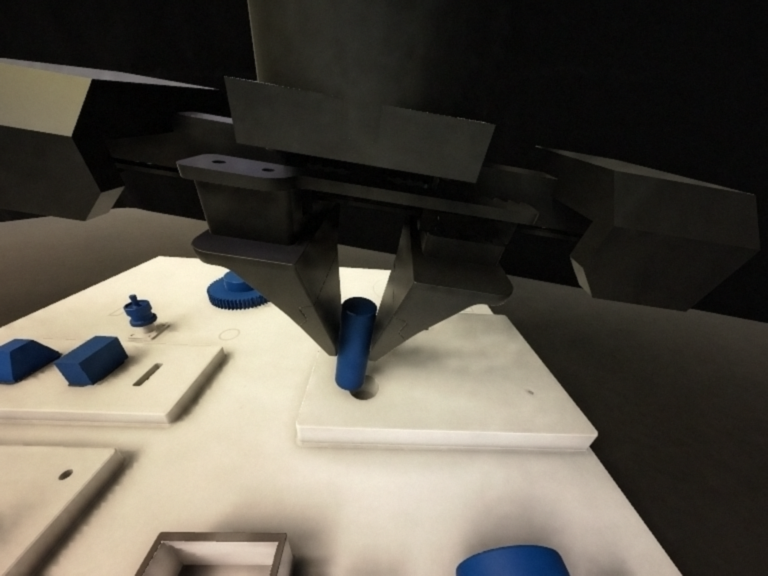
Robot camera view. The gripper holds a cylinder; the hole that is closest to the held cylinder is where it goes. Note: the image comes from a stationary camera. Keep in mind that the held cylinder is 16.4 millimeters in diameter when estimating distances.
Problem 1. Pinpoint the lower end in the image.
[349, 378]
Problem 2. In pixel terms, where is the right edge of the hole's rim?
[379, 386]
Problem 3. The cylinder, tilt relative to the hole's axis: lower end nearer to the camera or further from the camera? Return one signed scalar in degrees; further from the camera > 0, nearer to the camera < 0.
1
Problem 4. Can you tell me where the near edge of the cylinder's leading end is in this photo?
[349, 391]
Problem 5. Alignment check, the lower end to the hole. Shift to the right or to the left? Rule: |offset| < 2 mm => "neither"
right
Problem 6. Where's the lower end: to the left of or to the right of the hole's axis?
left
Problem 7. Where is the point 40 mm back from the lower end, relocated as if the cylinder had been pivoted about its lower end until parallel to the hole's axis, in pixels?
[350, 320]
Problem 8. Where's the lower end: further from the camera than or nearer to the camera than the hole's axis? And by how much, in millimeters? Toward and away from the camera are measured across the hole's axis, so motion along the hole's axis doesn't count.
further, 2.7 mm
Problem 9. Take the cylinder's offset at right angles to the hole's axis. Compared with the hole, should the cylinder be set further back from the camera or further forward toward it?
Further forward
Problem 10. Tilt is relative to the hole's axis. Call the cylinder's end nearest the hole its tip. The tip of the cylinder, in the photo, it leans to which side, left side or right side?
left
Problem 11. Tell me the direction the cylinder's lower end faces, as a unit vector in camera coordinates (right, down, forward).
[-0.16, 0.87, 0.47]
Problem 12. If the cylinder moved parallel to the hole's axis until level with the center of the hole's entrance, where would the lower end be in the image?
[349, 382]
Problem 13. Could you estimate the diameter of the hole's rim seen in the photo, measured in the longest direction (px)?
30 px
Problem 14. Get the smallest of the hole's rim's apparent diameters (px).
25 px
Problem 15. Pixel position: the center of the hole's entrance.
[363, 386]
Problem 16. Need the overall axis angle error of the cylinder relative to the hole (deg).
5°
